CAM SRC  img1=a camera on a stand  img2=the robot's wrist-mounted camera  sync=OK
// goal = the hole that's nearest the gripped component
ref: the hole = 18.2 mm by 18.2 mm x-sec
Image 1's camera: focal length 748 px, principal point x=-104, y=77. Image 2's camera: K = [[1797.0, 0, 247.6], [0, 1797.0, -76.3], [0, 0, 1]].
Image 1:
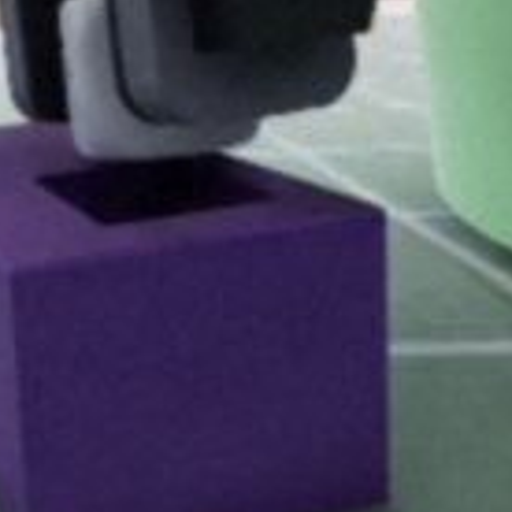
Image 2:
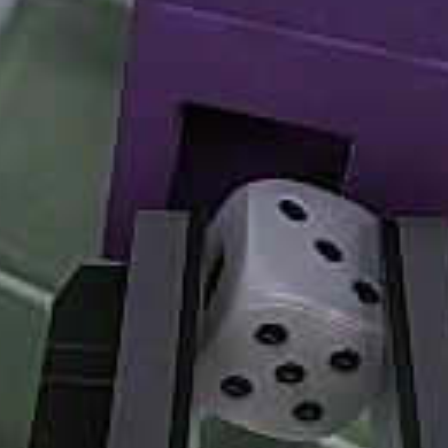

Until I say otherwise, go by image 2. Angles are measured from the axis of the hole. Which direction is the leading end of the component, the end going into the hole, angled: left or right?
left
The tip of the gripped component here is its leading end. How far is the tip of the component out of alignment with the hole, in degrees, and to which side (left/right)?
8.3 degrees, left
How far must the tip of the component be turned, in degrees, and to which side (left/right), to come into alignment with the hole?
8.3 degrees, right
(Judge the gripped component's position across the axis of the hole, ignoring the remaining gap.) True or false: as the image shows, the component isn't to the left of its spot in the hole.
True
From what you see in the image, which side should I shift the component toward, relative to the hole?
The left
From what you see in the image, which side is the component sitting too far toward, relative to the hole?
The right
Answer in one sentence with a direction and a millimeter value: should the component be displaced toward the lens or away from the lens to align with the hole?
It should be displaced 4.5 mm toward the lens.
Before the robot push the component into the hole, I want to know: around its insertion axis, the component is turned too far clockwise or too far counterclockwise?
Too far clockwise
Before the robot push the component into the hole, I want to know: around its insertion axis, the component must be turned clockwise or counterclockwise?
Counterclockwise
